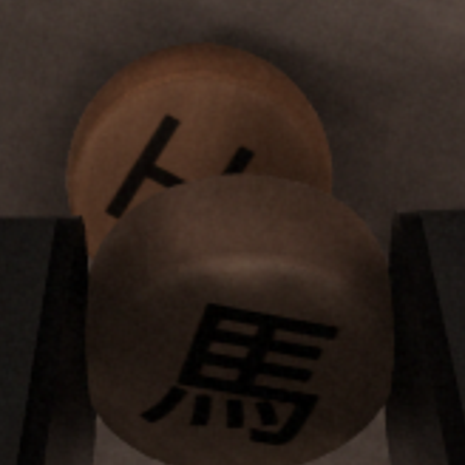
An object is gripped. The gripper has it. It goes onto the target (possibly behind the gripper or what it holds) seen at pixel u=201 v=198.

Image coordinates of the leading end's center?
(239, 282)
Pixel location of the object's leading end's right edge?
(388, 277)
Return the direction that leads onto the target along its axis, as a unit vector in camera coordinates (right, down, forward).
[-0.11, -0.34, 0.93]
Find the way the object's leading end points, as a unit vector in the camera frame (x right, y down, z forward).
[-0.09, -0.61, 0.79]
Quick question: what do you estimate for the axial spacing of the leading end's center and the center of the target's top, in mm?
19 mm
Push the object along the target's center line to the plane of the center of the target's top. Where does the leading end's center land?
(234, 191)
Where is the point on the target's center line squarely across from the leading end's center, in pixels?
(202, 290)
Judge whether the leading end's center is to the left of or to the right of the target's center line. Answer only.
Right
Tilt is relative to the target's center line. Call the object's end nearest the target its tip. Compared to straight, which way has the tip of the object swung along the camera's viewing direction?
Toward the camera
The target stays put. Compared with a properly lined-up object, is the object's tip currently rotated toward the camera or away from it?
The tip is rotated 18° toward the camera.
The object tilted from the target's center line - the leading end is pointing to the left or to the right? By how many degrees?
Right, 1°
